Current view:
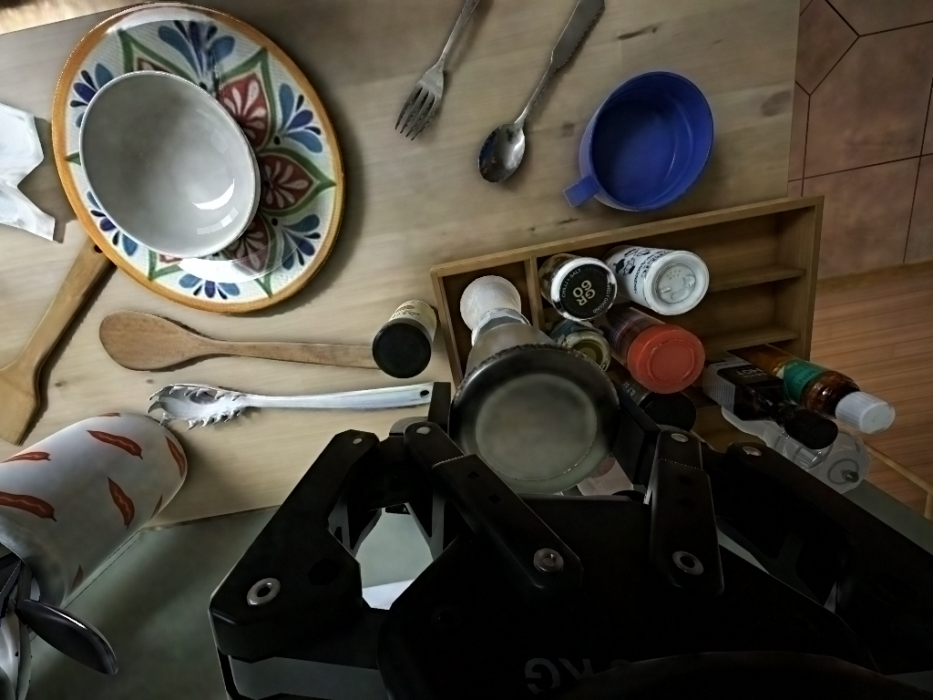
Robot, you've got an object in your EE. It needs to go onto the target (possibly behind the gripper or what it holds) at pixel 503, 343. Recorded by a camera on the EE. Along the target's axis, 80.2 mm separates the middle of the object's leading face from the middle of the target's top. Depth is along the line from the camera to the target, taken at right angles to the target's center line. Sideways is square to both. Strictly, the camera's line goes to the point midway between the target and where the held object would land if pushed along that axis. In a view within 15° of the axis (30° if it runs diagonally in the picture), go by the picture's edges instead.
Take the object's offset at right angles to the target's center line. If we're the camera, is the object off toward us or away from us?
toward us
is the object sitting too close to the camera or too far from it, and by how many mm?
too close to the camera, 12 mm
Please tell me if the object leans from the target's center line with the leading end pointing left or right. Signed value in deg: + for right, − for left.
0
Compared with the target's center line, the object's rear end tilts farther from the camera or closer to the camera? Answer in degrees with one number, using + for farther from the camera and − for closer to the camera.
+1
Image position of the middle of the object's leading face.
[512, 367]
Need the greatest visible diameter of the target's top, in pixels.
60 px
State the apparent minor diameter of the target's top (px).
56 px
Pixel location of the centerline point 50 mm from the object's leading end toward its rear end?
[529, 412]
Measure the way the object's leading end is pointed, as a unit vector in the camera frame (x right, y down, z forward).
[-0.02, -0.32, 0.95]
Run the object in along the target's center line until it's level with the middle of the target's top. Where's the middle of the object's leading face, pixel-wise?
[498, 328]
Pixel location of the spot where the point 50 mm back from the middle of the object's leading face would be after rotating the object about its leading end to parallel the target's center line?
[528, 410]
